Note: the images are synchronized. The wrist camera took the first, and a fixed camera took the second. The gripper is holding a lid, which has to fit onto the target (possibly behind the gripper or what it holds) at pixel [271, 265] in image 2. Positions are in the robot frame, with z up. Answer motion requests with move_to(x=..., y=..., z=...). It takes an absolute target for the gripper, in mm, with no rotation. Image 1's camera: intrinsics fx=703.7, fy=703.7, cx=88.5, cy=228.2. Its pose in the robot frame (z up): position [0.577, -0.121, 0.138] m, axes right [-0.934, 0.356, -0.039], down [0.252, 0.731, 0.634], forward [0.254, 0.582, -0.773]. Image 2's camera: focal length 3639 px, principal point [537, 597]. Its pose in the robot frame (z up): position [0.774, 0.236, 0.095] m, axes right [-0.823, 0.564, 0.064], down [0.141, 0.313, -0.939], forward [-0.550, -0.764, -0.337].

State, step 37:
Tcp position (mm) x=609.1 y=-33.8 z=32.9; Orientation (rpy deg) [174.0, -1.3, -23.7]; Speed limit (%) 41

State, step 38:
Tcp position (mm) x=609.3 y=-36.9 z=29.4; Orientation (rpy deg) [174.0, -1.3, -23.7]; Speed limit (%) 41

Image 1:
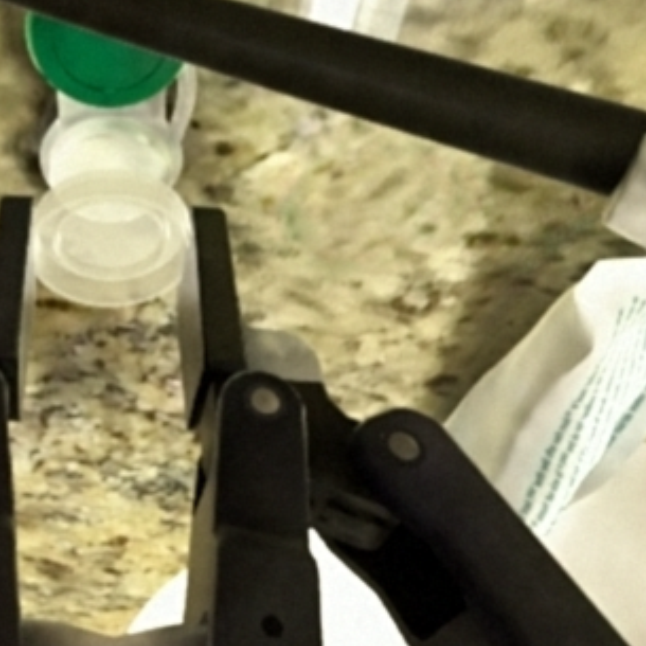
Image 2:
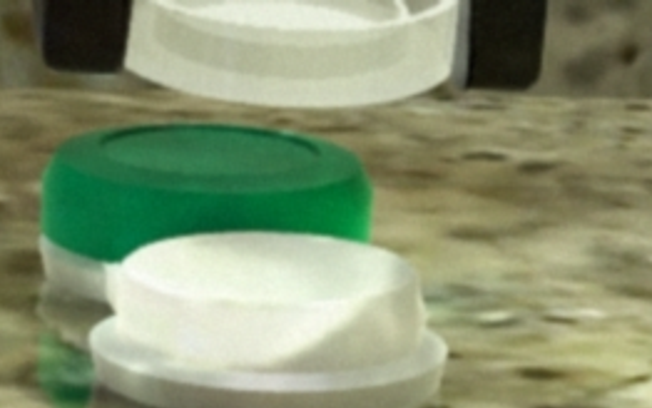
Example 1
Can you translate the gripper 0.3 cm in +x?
move_to(x=612.3, y=-36.9, z=29.4)
